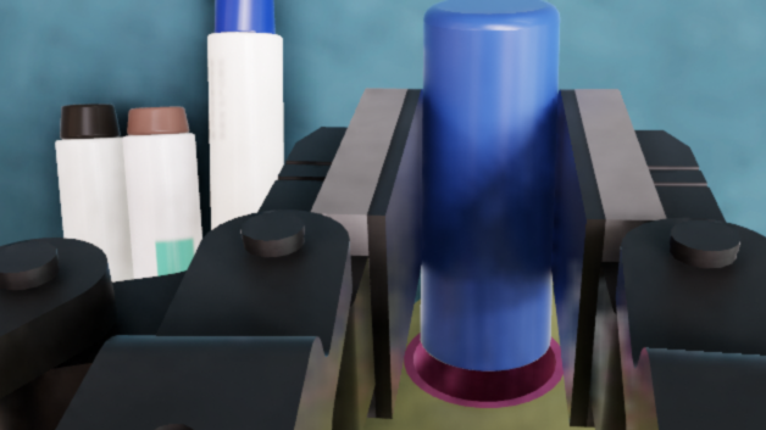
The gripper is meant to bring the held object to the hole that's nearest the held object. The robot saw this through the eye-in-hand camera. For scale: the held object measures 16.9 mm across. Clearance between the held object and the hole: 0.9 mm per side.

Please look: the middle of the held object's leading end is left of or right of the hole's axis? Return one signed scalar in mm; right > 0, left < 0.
0.1

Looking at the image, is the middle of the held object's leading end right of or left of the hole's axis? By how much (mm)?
0.1 mm right

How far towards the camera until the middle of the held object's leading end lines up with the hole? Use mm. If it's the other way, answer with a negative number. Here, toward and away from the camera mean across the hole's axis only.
-0.4

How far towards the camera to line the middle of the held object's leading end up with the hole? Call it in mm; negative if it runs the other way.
-0.4

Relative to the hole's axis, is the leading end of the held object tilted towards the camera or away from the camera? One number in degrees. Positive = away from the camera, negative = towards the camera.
-5

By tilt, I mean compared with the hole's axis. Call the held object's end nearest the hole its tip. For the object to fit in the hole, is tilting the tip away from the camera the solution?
Yes
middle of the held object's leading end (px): (484, 339)
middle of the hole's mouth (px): (484, 358)
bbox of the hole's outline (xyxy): [413, 320, 555, 401]
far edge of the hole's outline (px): (484, 320)
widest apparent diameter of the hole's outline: 142 px
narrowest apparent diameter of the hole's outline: 81 px
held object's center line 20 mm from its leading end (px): (487, 195)
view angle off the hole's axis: 55°
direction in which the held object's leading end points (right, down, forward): [0.03, 0.91, 0.41]
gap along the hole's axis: 3.3 mm
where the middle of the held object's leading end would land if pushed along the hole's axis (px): (484, 360)
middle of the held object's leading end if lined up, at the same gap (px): (484, 337)
